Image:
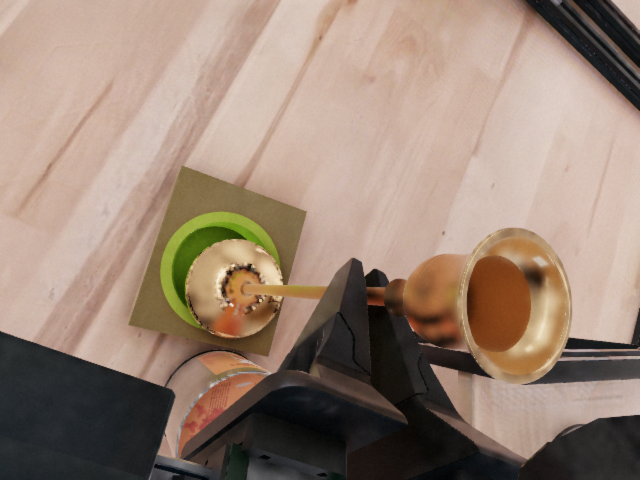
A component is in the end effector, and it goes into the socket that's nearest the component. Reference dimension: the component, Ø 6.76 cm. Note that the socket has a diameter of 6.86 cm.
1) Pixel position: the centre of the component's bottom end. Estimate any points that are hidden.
[235, 288]

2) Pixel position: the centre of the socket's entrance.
[223, 271]

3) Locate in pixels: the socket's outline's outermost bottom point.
[222, 321]

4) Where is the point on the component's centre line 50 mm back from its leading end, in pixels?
[256, 289]

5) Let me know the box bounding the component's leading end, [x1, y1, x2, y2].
[184, 239, 281, 337]

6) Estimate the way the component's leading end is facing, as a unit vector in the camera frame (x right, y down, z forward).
[-0.42, 0.08, 0.90]

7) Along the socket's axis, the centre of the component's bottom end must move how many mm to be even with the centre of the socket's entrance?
Hard to tell when looking along the axis: probably 0 to 13 mm. A side view would help.

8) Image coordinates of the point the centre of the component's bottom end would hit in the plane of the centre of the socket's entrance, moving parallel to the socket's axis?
[234, 288]

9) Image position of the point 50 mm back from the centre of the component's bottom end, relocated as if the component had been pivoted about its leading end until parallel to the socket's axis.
[255, 288]

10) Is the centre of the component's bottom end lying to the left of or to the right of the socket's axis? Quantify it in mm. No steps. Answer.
Right, 7.9 mm

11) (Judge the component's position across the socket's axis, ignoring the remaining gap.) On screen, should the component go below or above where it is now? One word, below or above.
above

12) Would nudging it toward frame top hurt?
No

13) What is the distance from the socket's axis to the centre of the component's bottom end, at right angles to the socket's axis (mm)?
14.1 mm
